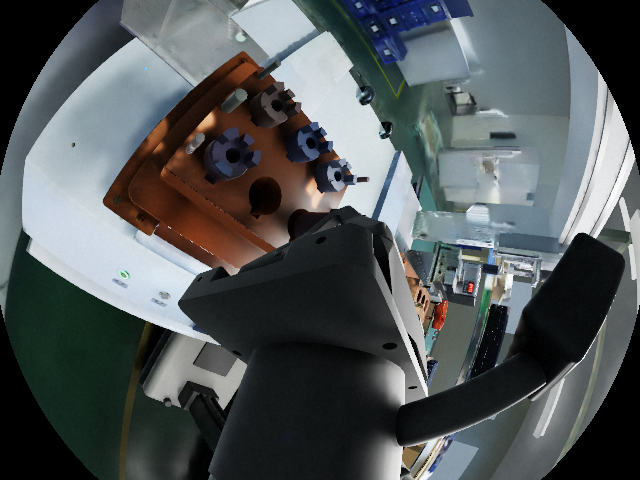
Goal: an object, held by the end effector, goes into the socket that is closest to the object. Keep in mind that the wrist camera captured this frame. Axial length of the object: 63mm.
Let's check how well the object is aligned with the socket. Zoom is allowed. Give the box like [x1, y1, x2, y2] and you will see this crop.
[250, 190, 350, 290]
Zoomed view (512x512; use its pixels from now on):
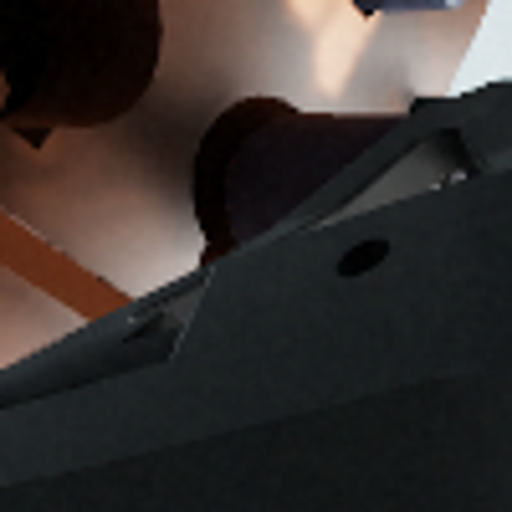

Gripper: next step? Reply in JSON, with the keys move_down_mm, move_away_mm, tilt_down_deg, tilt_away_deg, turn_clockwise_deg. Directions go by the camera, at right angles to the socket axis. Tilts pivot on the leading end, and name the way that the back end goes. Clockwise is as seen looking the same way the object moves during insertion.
{"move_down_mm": -0.1, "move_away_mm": -2.8, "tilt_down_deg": -1, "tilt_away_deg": 9, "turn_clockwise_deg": 0}

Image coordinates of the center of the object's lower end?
(297, 199)

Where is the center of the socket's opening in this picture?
(258, 195)

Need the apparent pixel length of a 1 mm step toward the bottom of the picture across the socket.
6.0

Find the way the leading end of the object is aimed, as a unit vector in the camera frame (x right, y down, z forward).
[-0.59, -0.11, 0.80]

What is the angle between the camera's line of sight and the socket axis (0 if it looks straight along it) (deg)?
41°

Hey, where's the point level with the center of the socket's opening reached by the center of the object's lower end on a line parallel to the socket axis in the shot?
(270, 197)
